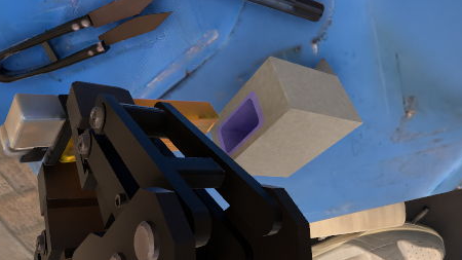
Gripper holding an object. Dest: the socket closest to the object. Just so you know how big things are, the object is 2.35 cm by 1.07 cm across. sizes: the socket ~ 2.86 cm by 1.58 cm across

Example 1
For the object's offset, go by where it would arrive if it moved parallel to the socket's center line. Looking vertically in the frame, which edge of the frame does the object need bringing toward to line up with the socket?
The top edge
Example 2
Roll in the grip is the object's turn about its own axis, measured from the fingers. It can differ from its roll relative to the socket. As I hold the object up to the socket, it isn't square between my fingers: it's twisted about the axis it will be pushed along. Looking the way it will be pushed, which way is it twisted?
Clockwise
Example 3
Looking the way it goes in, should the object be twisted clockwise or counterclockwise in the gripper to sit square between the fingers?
It should be twisted counterclockwise in the gripper.
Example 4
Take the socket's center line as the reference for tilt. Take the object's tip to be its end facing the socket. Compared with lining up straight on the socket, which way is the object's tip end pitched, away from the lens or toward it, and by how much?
Away from the lens, 17°
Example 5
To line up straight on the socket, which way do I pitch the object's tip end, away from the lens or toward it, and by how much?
Toward the lens, 17°
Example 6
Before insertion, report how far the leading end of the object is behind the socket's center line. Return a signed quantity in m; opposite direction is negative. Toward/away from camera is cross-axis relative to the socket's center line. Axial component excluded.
0.002
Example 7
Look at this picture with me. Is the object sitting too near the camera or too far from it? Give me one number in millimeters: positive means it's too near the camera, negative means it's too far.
-2 mm
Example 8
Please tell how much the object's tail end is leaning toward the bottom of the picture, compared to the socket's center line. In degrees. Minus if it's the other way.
7
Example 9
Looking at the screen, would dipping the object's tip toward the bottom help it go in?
Yes
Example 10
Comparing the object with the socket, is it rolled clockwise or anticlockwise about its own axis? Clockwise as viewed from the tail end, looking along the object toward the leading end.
Anticlockwise
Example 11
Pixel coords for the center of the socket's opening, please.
(238, 126)
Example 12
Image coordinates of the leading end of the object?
(202, 125)
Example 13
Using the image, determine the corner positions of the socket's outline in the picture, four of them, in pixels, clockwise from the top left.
(250, 96), (260, 123), (227, 154), (219, 129)
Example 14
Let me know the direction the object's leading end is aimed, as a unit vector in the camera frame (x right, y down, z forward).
[0.66, 0.00, 0.75]
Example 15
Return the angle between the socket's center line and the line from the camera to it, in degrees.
54
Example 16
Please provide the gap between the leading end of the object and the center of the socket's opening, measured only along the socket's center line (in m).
0.019
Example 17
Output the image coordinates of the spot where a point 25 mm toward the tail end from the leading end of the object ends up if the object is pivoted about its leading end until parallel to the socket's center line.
(152, 118)
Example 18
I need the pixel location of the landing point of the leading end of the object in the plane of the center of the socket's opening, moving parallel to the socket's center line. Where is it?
(235, 130)
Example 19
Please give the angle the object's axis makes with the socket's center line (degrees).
18
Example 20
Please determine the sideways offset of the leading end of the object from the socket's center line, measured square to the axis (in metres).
0.003
